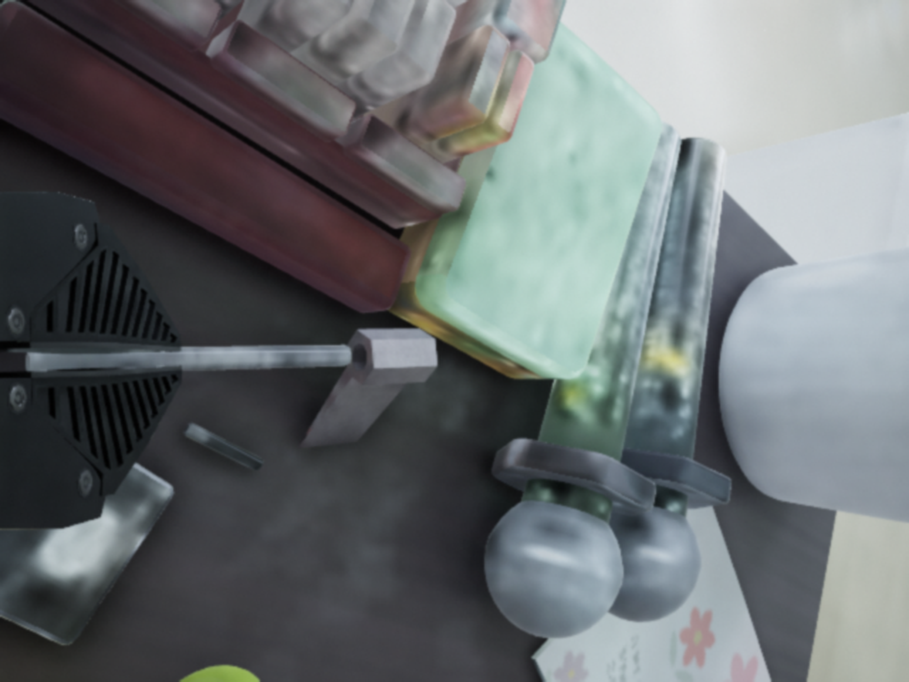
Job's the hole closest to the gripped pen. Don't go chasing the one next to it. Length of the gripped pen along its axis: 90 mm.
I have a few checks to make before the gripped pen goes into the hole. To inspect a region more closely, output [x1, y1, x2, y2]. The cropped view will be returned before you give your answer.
[250, 260, 400, 410]
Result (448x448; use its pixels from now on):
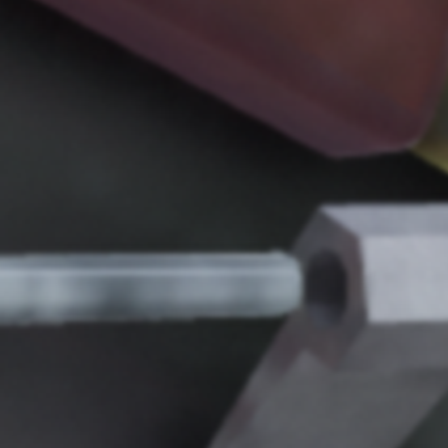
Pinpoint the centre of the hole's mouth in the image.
[325, 289]
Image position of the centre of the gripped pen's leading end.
[288, 283]
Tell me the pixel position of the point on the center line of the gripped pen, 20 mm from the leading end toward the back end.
[117, 287]
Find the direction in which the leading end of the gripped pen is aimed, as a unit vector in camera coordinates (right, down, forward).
[0.77, -0.01, 0.64]
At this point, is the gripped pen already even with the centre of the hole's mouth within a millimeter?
No
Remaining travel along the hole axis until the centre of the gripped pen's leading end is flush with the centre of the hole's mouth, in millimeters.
6.5 mm
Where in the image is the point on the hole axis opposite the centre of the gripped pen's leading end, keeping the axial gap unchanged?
[273, 291]
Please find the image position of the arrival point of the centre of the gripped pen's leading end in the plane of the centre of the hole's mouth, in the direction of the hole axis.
[341, 282]
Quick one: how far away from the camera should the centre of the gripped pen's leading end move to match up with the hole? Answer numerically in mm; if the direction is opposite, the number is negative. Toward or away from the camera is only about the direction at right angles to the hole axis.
3.1
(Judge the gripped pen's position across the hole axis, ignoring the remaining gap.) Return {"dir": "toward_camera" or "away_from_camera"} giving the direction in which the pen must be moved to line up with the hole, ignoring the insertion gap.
{"dir": "away_from_camera"}
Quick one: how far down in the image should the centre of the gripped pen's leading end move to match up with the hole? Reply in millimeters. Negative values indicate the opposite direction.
0.7
